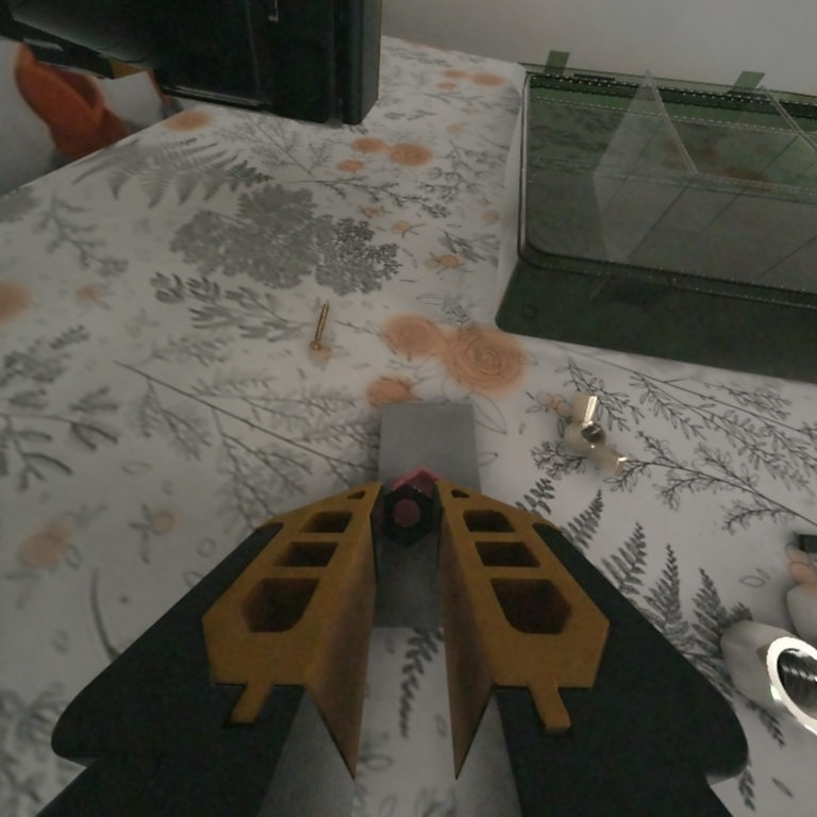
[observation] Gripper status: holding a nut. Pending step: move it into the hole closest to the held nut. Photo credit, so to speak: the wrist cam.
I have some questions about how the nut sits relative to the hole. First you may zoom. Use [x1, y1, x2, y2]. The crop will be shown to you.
[310, 450, 460, 600]
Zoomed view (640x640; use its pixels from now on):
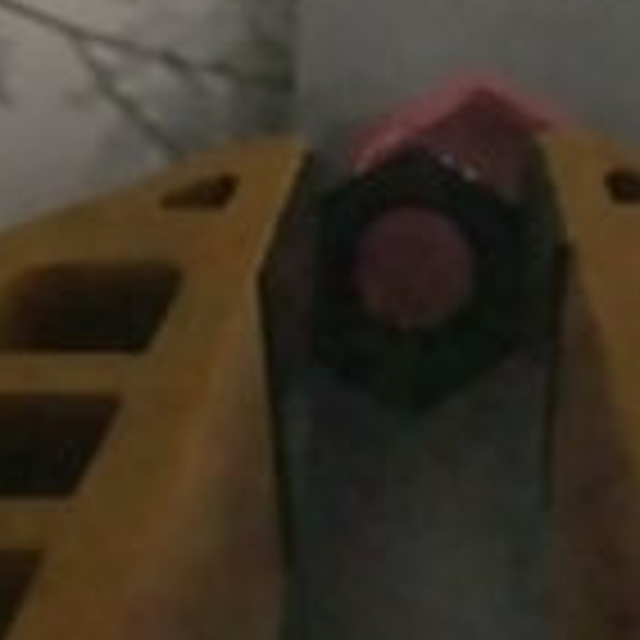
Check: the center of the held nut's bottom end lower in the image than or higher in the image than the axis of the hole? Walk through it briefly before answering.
Bottom at (415, 263), hole at (480, 220)
Gap along the axis ≈ 4.6 mm
Pushed straight in, it lands at (414, 267)
Its miss has a component of 46.7 px down in the image
Scale that way ≈ 11.81 px/mm
Offset = 46.7 / 11.81 = 4.0 mm
Answer: Lower
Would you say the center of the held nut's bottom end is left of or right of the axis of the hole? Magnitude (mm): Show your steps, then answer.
Bottom at (415, 263), hole at (480, 220)
Gap along the axis ≈ 4.6 mm
Pushed straight in, it lands at (414, 267)
Its miss has a component of 67.3 px left
Scale that way ≈ 11.12 px/mm
Offset = 67.3 / 11.12 = 6.1 mm
Answer: 6.1 mm left
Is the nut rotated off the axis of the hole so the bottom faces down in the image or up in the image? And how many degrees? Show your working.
Bottom at (415, 263)
10 mm back along its center line: (412, 276)
If it were straight, that would be at (417, 253)
The difference has a component of 23.6 px down in the image
At about 13.85 px/mm, that's 23.6 / 13.85 = 1.7 mm
Its tail end leans asin(1.7 / 10) = 10° that way, so its bottom points up in the image
Answer: 10° up
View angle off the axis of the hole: 7°
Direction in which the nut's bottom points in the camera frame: [0.01, 0.26, 0.96]
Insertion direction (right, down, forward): [-0.03, 0.42, 0.90]
